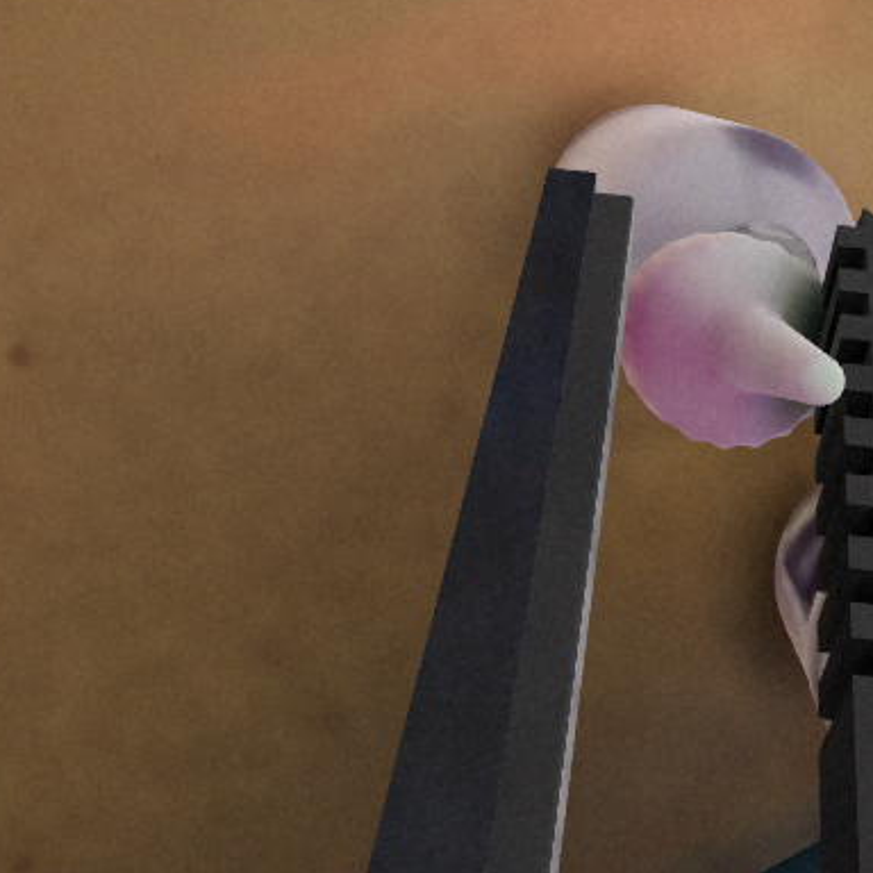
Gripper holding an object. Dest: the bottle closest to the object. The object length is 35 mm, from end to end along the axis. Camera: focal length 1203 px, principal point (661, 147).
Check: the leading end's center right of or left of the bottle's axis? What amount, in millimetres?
10.0 mm left

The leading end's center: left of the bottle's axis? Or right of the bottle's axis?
Left

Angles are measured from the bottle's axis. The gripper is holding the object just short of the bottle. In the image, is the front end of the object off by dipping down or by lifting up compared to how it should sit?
down

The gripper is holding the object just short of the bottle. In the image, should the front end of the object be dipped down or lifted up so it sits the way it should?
up

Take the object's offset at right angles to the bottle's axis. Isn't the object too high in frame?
Yes

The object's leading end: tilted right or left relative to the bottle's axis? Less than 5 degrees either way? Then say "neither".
neither

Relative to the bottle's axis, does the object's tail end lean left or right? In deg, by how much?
1 degree right
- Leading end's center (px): (711, 330)
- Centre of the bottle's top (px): (764, 289)
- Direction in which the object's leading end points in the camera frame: [-0.13, 0.07, 0.99]

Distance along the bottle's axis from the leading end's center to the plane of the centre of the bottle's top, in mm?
Hard to tell when looking along the axis: about 20 to 34 mm. A look from the side would help.
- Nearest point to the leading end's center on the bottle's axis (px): (826, 348)
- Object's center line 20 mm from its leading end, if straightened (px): (752, 391)
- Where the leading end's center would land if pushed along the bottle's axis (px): (673, 274)
